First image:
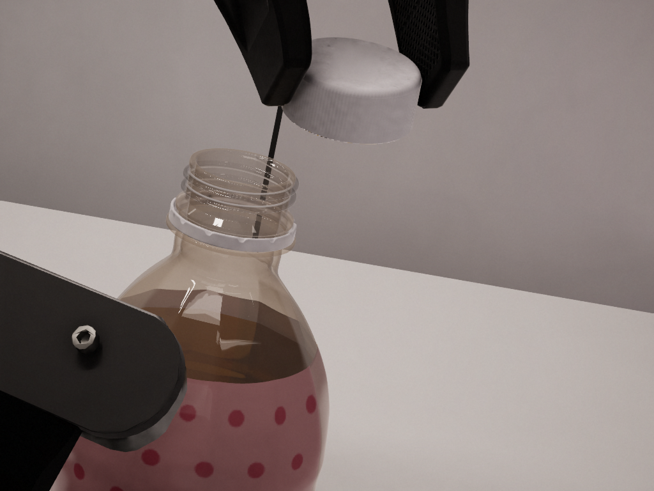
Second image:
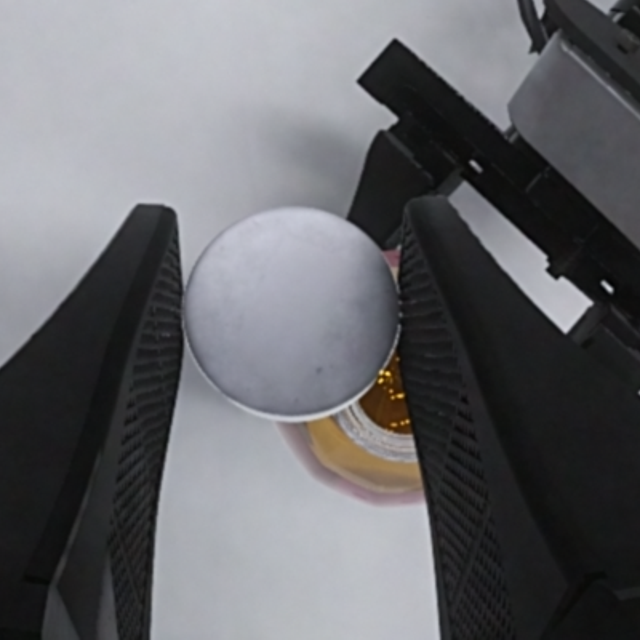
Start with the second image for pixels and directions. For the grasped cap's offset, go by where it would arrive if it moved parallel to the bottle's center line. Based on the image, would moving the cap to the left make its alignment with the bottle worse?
Yes
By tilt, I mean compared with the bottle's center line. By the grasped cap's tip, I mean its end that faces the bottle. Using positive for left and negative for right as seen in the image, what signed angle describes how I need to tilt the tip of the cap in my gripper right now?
-4.4°
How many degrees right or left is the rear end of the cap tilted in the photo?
4.4° right.
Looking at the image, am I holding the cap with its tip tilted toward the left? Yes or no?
Yes
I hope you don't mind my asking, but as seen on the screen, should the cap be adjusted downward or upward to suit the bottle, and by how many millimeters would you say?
Downward, 10.3 mm
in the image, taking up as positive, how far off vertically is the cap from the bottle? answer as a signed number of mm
+10.3 mm
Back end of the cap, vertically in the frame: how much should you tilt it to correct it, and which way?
6.8°, down
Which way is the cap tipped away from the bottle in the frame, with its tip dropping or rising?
dropping
